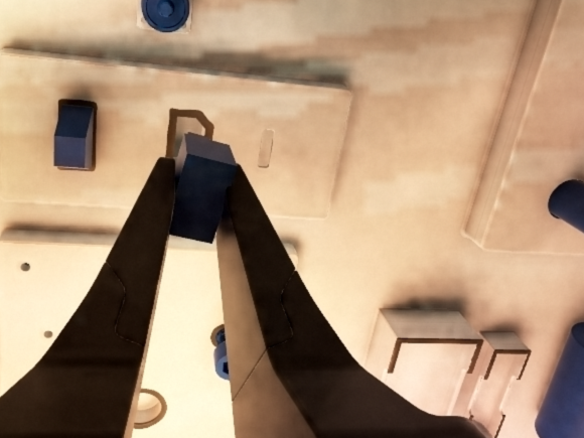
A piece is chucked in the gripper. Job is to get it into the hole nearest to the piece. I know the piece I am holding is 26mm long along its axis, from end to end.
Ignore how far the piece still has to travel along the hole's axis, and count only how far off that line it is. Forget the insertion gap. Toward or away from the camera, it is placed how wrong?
Too much toward the camera

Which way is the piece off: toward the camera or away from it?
Toward the camera, 5.5 mm.
